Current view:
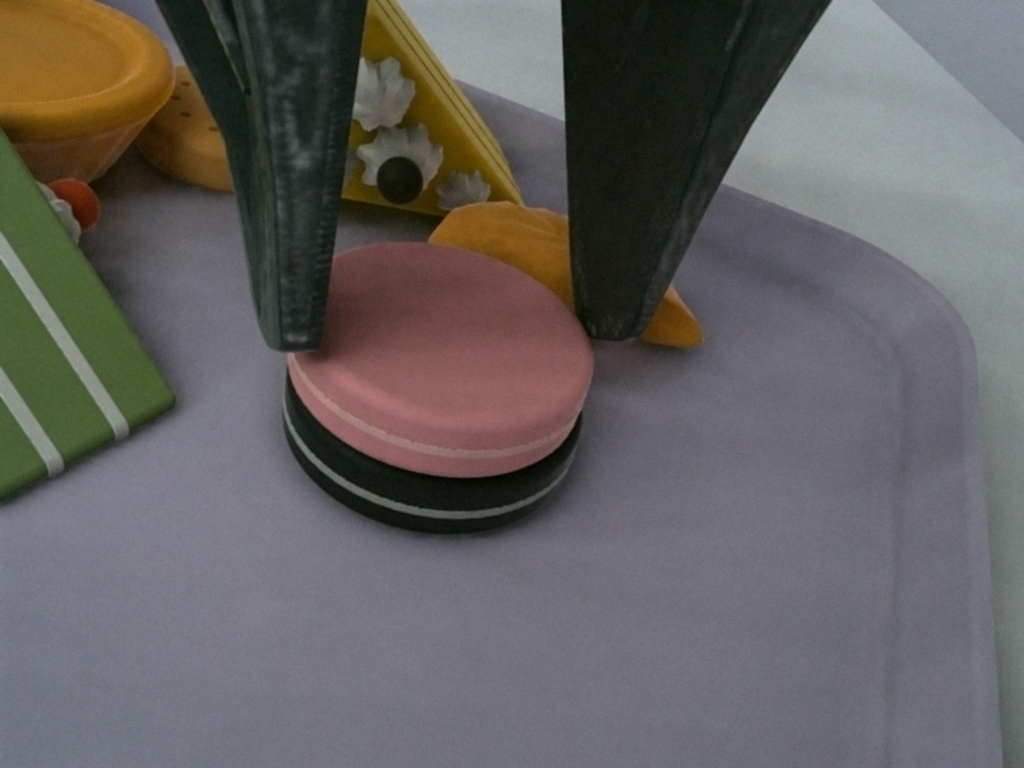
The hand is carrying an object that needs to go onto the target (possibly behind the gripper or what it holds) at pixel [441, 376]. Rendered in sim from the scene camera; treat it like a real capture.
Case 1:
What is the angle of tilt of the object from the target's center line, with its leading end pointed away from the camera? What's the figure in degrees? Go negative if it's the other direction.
-1

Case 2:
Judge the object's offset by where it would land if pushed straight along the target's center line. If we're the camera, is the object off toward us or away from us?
toward us

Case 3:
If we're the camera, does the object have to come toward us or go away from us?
away from us
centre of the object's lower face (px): [435, 377]
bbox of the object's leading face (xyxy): [287, 293, 574, 482]
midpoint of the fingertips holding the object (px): [487, 336]
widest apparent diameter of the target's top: 301 px
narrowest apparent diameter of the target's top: 186 px
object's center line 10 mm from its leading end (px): [449, 325]
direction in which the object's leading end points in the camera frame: [-0.25, 0.76, 0.60]
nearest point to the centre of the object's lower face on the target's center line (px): [443, 366]
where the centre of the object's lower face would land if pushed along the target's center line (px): [433, 386]
